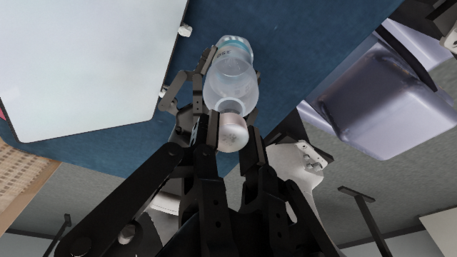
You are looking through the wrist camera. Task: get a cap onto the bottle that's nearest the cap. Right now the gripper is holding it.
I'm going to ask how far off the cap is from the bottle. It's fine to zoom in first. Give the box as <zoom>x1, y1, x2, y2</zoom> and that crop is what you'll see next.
<zoom>180, 60, 280, 160</zoom>
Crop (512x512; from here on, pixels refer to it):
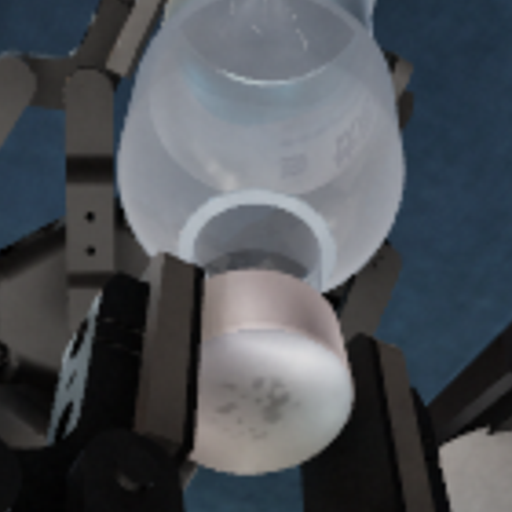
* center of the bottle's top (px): (256, 257)
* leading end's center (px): (248, 345)
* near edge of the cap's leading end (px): (250, 268)
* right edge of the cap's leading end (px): (339, 344)
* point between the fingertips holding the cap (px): (254, 365)
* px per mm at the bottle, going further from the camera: 4.0
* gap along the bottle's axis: 34 mm
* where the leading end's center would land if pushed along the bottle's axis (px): (254, 219)
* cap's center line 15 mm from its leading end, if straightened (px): (244, 414)
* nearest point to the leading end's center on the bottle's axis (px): (250, 383)

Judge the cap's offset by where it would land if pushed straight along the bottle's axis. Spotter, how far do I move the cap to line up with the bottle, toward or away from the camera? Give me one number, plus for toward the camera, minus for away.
-9 mm

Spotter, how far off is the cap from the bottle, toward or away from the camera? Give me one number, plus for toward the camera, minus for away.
+9 mm

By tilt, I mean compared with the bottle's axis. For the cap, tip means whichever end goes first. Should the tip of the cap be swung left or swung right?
It should be swung right.

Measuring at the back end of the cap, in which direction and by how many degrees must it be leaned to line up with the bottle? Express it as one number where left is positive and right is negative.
+6°

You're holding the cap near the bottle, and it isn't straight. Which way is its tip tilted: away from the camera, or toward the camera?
away

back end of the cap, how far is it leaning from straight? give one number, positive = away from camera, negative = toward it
-6°
